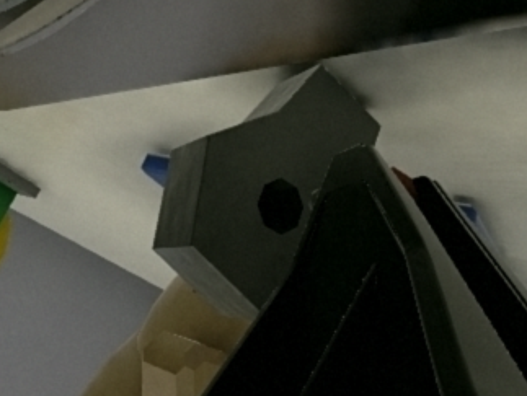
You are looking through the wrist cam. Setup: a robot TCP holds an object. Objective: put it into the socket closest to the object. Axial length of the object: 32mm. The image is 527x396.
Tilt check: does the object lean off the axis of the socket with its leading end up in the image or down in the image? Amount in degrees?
up, 3°
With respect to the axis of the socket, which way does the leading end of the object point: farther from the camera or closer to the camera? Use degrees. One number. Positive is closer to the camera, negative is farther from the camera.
0
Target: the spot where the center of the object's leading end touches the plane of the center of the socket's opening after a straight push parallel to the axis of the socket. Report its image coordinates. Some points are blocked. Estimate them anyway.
(293, 205)
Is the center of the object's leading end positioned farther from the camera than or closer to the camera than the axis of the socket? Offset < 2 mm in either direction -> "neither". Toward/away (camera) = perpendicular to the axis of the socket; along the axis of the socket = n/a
farther
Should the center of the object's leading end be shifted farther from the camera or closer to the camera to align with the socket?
closer
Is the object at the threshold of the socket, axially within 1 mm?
no
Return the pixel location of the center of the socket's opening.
(280, 205)
